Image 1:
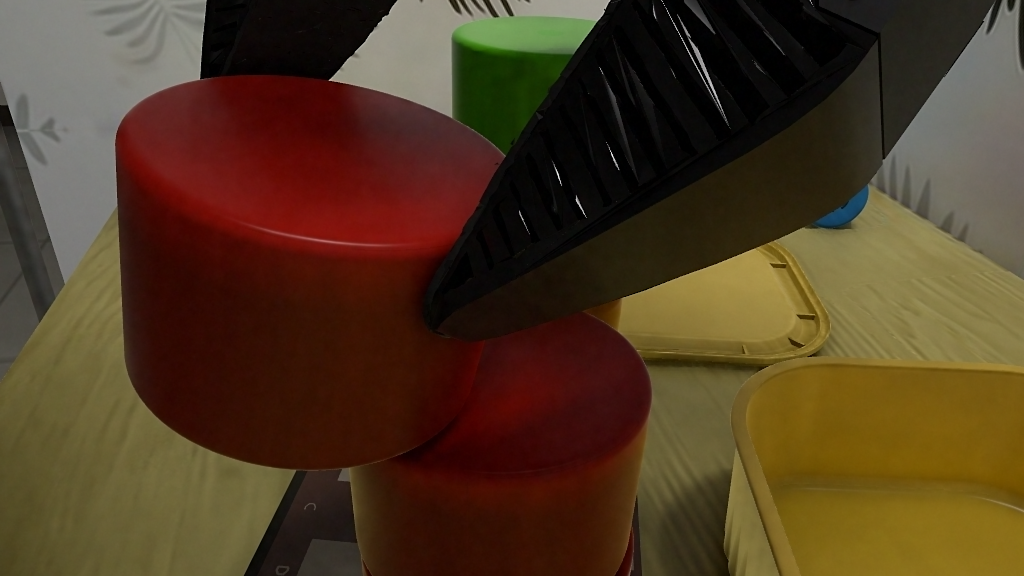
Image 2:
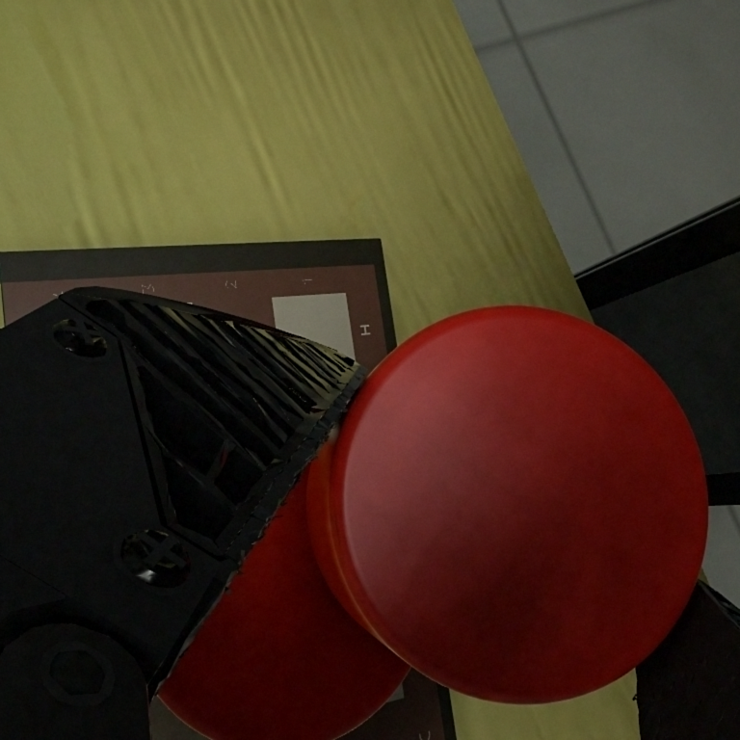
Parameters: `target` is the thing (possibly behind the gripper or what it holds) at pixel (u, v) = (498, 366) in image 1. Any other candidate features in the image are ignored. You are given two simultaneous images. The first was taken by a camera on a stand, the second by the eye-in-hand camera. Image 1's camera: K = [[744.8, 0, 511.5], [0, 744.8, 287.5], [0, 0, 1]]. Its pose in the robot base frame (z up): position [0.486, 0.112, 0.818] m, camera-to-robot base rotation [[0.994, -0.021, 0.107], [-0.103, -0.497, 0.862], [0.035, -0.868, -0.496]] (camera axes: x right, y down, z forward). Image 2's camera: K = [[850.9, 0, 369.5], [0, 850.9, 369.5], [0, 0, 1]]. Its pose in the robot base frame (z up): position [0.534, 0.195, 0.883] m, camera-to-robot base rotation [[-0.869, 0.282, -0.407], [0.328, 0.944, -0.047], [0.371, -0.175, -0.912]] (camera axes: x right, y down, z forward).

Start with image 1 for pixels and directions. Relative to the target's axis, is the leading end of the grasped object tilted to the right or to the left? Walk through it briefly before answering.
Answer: Leading end at [310, 350]
30 mm back along its center line: [331, 187]
If it were straight, that would be at [289, 178]
The difference has a component of 42.5 px to the right
At about 7.17 px/mm, that's 42.5 / 7.17 = 5.9 mm
Its back end leans asin(5.9 / 30) = 11° that way, so its leading end points to the left
Answer: left

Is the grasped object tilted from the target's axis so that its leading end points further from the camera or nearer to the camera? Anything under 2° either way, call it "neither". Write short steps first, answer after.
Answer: If it were straight, the grasped object would be seen about 56° from end-on
It's seen about 51° from end-on
Its back end leans 56 - 51 = 5° nearer to the camera, so its leading end points further from the camera
Answer: further

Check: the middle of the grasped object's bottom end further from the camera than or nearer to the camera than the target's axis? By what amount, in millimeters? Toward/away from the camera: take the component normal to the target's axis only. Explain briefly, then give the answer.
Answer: Image 1: leading end at [310, 350], target at [498, 366]
Image 2: leading end at [457, 502], target at [292, 584]
Let g be the gap along the axis, d the offset away from image 1's camera, and s the offset to the right in image 1
s ≈ -31.3 mm
In image 1 it looks 1.7 mm out along the axis: 0.81 g + 0.58 d + 0.09 s = 1.7
In image 2 it looks -19.1 mm across the axis (down is positive): 0.83 d + 0.56 s = -19.1
Solving: g = 6.9 mm, d = -1.9 mm
Answer: 1.9 mm nearer

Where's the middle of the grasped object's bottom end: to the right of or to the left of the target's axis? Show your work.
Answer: Leading end at [310, 350], target at [498, 366]
Gap along the axis ≈ 6.6 mm
Pushed straight on, it lands at [314, 383]
Its miss has a component of 184.1 px to the left
Scale that way ≈ 5.87 px/mm
Offset = 184.1 / 5.87 = 31.4 mm
Answer: left

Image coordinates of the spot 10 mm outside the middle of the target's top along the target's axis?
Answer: [499, 318]

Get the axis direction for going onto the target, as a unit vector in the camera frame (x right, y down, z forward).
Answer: [-0.03, 0.87, 0.50]

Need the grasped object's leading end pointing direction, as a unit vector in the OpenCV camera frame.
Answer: [-0.24, 0.82, 0.52]

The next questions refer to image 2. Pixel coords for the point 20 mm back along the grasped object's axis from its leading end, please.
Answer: [491, 499]

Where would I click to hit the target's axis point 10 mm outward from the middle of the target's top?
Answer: [310, 587]

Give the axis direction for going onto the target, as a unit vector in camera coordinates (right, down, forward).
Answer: [-0.37, 0.17, 0.91]

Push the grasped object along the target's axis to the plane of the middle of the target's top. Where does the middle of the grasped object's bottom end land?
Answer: [440, 503]

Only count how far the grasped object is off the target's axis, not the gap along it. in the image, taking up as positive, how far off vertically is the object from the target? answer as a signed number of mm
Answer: +14.6 mm

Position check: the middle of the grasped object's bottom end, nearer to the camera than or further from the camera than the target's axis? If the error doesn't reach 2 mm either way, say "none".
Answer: further

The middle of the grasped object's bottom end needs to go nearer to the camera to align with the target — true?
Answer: yes
